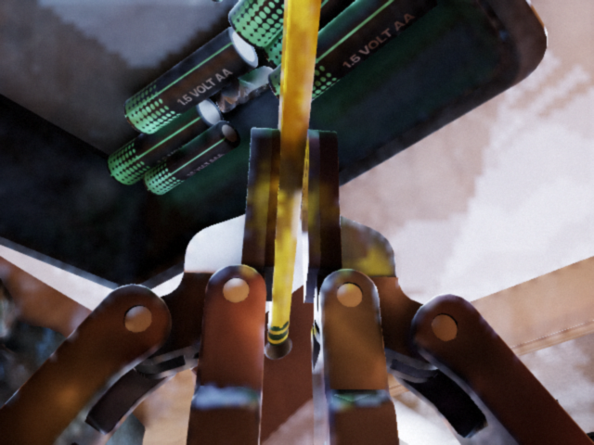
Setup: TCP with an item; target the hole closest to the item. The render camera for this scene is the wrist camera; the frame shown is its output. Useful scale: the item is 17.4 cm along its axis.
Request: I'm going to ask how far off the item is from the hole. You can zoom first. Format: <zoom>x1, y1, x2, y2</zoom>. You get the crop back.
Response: <zoom>230, 270, 340, 380</zoom>
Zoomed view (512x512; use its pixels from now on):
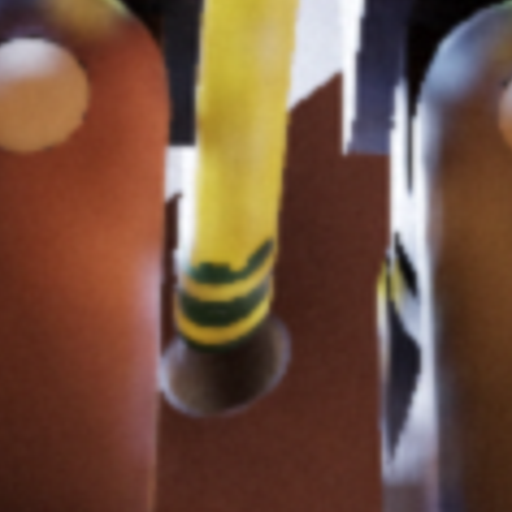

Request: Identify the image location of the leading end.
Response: (225, 322)

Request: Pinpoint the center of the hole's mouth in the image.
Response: (225, 360)

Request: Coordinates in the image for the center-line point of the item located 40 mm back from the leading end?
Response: (247, 31)

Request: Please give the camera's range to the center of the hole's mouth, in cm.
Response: 22.6 cm

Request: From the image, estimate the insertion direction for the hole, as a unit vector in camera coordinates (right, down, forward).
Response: [-0.06, 0.69, 0.72]

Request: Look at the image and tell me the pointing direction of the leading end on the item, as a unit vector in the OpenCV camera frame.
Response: [-0.06, 0.66, 0.75]

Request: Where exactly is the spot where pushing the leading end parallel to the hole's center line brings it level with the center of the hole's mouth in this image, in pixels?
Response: (221, 379)

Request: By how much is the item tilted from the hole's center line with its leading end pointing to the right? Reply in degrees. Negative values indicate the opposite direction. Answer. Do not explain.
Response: 0

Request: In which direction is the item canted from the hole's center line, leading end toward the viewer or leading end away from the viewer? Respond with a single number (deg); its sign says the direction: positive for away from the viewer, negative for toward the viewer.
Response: 3

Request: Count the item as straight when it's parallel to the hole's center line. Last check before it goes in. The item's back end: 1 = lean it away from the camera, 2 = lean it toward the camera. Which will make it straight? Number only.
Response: 1

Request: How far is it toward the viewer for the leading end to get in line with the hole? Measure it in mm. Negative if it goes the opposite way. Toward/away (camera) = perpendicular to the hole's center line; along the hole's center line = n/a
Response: -1.9

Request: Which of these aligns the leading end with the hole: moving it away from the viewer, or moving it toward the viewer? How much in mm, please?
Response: away, 1.9 mm
